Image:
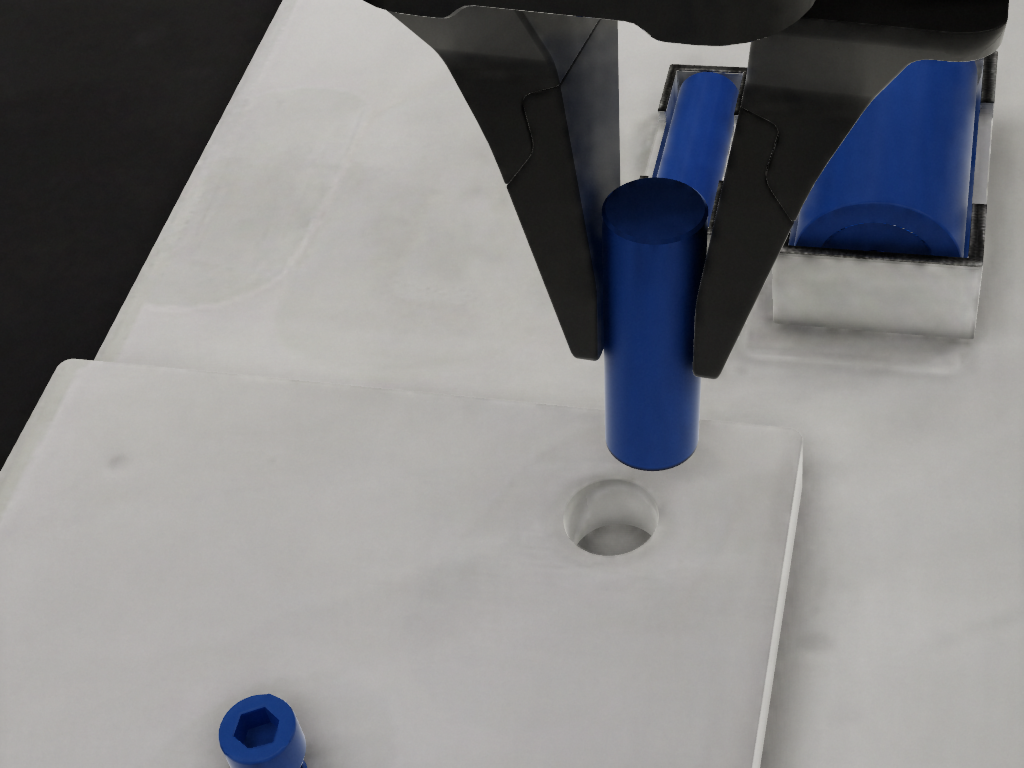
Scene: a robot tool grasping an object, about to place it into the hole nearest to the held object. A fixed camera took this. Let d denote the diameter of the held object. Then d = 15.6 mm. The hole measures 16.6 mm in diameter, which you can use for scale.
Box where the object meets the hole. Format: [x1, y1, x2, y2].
[440, 210, 930, 700]
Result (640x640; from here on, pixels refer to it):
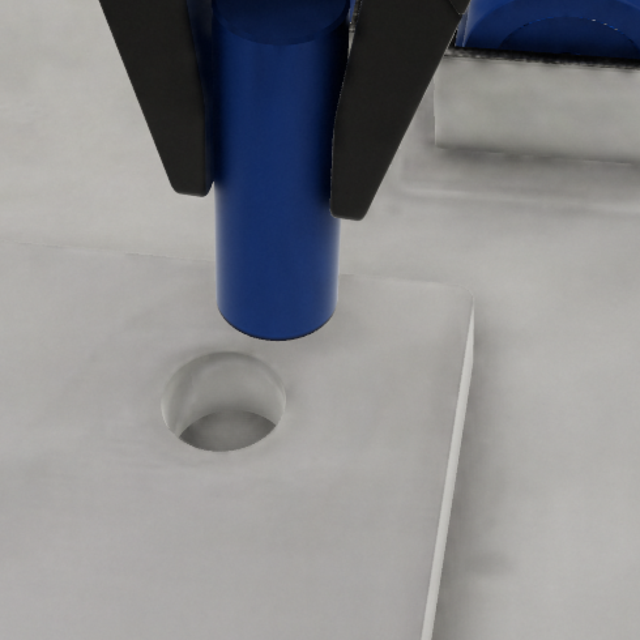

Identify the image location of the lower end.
[276, 298]

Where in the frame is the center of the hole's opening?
[223, 400]

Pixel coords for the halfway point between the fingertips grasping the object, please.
[284, 188]

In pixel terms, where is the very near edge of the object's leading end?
[282, 343]

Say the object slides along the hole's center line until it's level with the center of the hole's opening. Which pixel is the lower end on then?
[286, 398]

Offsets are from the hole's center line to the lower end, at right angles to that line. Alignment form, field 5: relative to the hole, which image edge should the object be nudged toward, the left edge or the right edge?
Left edge

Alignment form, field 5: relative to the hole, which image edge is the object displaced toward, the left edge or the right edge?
Right edge

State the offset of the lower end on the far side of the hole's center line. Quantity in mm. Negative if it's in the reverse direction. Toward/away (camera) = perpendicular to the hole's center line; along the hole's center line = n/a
-0.9

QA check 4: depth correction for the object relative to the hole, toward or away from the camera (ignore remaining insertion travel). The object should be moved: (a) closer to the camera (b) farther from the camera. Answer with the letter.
b

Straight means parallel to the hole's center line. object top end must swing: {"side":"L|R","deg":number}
{"side":"L","deg":4.4}

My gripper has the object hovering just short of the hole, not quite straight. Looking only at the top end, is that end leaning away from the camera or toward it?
Away from the camera.
